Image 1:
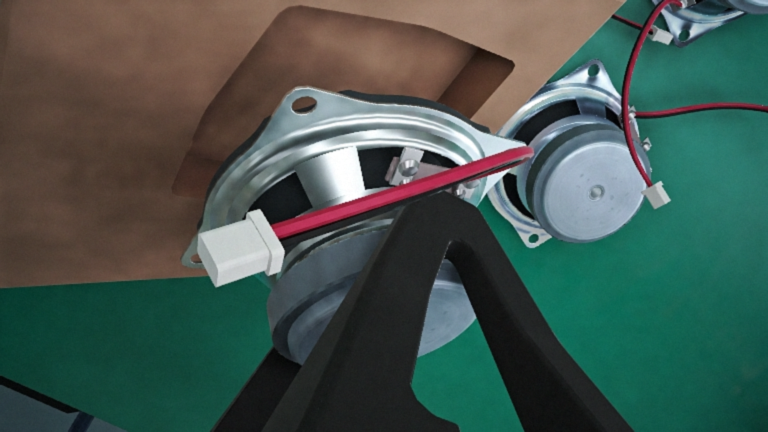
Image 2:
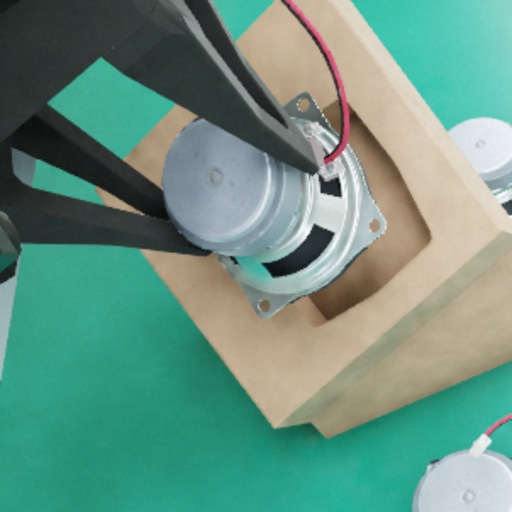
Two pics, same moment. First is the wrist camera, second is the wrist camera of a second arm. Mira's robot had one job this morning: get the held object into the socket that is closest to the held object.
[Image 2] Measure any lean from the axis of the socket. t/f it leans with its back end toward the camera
false
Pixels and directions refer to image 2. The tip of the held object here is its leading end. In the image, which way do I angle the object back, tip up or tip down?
Tip up
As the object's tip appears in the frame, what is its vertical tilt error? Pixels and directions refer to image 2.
Tip tilted down
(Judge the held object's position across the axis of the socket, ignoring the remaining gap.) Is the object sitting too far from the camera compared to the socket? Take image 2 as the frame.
Yes
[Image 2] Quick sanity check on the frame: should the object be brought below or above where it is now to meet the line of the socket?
Above
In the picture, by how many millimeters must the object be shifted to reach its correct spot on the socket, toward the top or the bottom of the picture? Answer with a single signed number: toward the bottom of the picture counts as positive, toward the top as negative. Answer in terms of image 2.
-0.8 mm
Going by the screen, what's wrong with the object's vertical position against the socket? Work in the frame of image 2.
It's low
